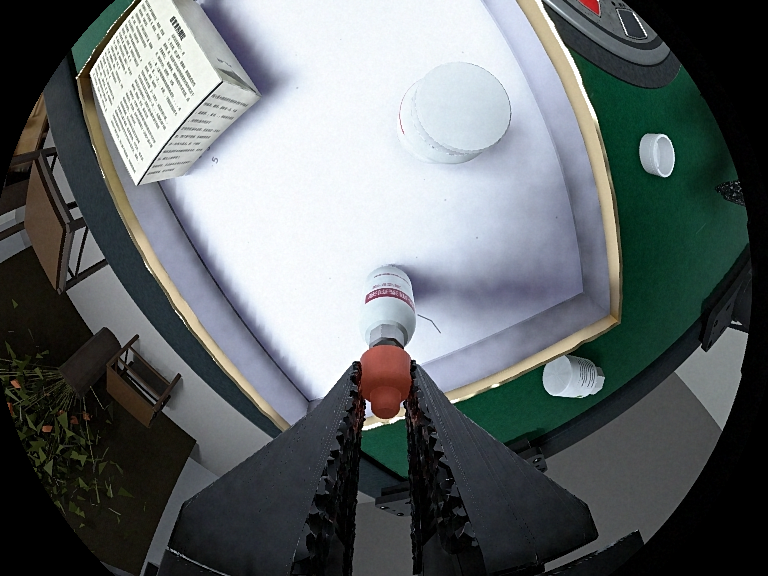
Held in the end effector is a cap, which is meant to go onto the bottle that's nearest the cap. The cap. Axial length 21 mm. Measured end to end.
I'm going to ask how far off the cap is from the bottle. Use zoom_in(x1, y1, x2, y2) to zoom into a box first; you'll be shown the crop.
zoom_in(330, 310, 450, 430)
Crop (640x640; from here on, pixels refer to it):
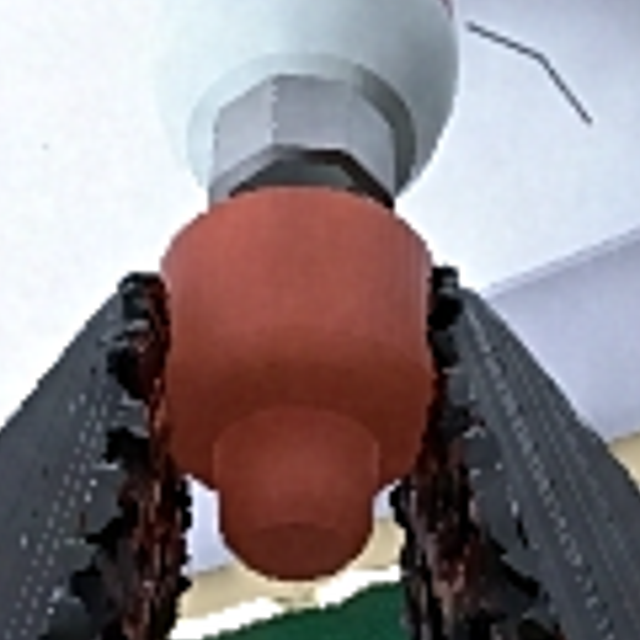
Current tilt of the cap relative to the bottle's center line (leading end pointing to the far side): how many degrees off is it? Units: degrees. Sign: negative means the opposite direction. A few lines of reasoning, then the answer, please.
Leading end at (297, 286)
20 mm back along its center line: (296, 538)
If it were straight, that would be at (296, 518)
The difference has a component of 21.1 px to the far side
At about 10.66 px/mm, that's 21.1 / 10.66 = 2.0 mm
Its back end leans asin(2.0 / 20) = 6° that way, so its leading end points to the near side
Answer: -6
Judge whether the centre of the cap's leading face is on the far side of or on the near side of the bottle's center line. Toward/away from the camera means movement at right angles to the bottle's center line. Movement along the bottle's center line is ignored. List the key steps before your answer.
Leading end at (297, 286), bottle at (299, 222)
Gap along the axis ≈ 9.2 mm
Pushed straight on, it lands at (298, 201)
Its miss has a component of 21.6 px to the near side
Scale that way ≈ 10.7 px/mm
Offset = 21.6 / 10.7 = 2.0 mm
Answer: Near side
